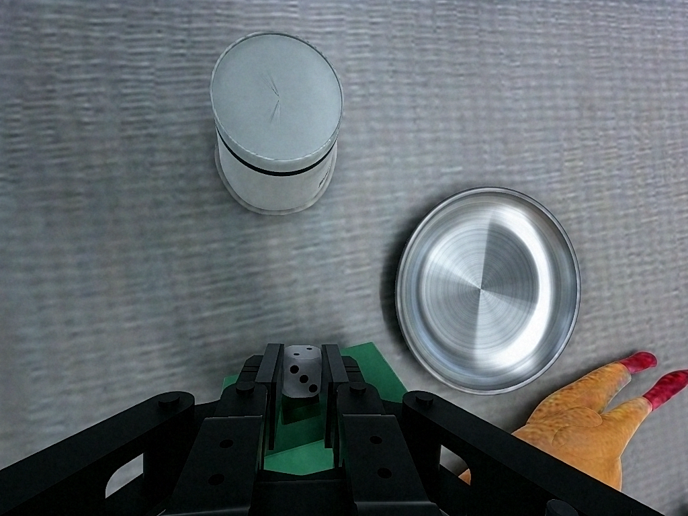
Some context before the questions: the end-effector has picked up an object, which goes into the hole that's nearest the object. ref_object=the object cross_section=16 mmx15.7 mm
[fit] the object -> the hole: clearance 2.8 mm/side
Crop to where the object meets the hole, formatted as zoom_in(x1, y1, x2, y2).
zoom_in(250, 356, 410, 516)
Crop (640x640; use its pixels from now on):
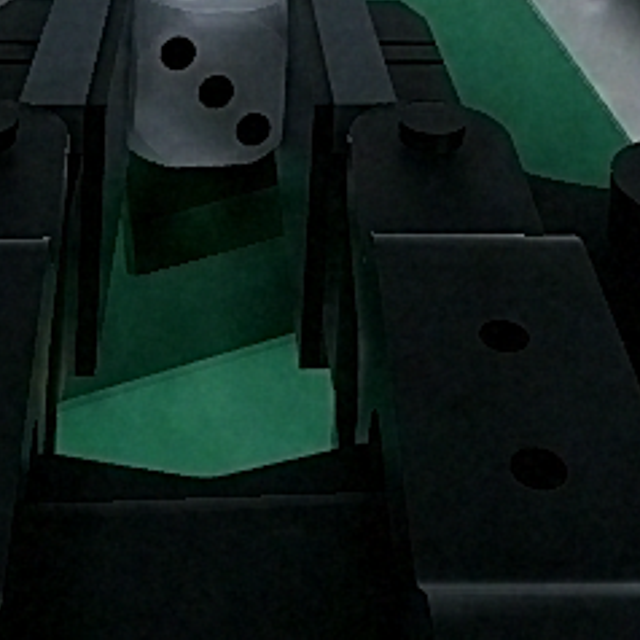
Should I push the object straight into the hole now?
No. Swing the object's tail end 14° left and 6° towards the camera, pivoting on its leading end. Shift the object 3.9 mm away from the camera. Then push it straight in.
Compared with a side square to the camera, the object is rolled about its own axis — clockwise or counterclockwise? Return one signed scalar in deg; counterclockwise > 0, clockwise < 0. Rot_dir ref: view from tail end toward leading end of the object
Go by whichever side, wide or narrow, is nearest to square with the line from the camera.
8
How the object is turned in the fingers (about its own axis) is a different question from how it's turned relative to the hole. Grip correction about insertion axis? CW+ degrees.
+7°
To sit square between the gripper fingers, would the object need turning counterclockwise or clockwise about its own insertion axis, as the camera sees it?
Clockwise
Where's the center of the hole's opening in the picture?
(221, 184)
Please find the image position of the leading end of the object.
(201, 131)
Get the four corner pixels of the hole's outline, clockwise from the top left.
(116, 152), (301, 104), (338, 220), (126, 279)
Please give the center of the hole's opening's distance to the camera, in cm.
15.7 cm
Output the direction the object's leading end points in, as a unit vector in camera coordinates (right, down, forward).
[-0.09, 0.99, 0.09]
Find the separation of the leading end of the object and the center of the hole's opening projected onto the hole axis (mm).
9.5 mm
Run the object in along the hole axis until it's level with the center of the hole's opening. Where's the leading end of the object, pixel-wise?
(216, 210)
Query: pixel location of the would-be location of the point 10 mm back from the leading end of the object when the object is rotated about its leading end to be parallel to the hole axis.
(185, 45)
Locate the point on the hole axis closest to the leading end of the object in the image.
(206, 108)
